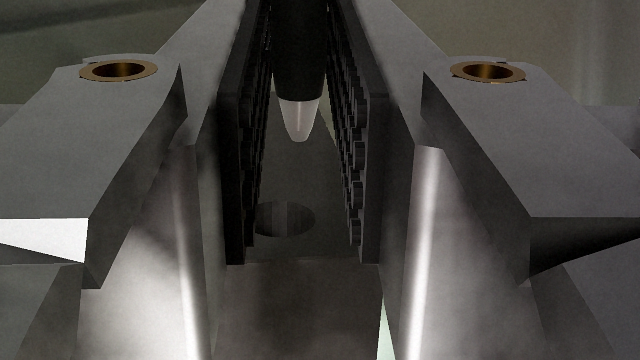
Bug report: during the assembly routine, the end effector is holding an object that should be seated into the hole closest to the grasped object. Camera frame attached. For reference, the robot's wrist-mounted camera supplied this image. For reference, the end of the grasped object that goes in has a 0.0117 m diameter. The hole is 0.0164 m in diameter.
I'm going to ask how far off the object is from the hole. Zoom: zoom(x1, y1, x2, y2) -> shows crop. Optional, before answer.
zoom(110, 0, 460, 350)
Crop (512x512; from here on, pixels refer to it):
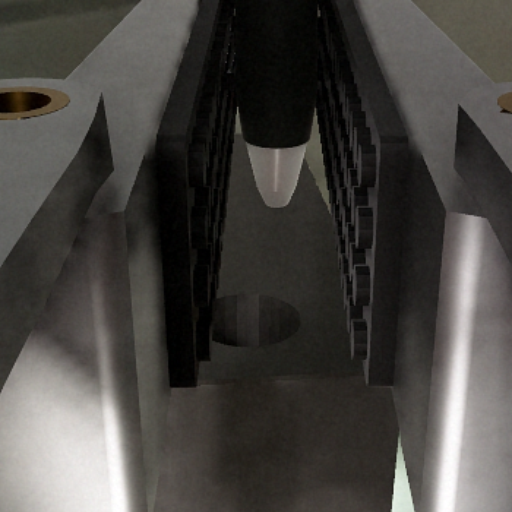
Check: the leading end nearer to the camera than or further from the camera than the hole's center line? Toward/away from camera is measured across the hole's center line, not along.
Further
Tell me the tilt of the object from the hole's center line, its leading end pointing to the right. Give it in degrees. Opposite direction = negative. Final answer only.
1
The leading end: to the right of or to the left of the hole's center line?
Right
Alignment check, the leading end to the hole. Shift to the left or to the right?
Left
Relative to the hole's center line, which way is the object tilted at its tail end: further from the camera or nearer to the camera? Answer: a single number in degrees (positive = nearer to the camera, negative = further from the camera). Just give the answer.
0
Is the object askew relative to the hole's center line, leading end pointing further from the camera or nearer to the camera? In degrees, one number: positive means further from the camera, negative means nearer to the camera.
0
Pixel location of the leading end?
x=276, y=204
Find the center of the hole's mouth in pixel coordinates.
x=247, y=319
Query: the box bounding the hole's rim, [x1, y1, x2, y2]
[193, 293, 301, 347]
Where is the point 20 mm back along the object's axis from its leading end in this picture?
x=276, y=68
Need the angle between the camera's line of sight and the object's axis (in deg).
68°
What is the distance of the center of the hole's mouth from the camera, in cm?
14.3 cm
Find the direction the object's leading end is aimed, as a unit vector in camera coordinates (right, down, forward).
[-0.01, 0.90, 0.43]
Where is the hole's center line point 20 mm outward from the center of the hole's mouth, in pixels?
x=248, y=197
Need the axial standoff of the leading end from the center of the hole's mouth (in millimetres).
18 mm
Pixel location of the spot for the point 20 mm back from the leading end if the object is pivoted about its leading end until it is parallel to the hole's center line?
x=279, y=69
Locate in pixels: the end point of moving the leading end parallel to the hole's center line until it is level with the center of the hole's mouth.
x=274, y=311
